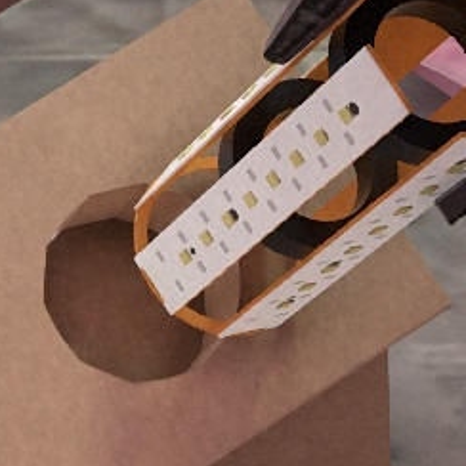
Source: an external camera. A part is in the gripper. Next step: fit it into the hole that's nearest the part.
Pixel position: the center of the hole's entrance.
(142, 282)
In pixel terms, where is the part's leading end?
(220, 246)
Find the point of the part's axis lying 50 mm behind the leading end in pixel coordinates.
(323, 157)
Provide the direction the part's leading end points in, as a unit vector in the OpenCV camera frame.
[-0.33, 0.33, 0.89]
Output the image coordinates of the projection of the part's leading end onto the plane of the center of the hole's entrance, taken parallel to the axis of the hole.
(213, 254)
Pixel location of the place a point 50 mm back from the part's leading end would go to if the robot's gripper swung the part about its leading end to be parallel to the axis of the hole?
(273, 196)
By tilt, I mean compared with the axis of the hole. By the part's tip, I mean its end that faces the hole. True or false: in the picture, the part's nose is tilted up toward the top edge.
False
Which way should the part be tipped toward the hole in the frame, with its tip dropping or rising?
rising
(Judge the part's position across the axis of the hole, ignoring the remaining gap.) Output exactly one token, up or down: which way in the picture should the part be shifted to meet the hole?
down
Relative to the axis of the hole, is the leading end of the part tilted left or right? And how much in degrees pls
left, 12°
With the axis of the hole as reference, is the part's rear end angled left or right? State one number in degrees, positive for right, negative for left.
12
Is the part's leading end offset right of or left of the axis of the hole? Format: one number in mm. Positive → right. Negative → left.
15
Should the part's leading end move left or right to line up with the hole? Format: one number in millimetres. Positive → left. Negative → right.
15
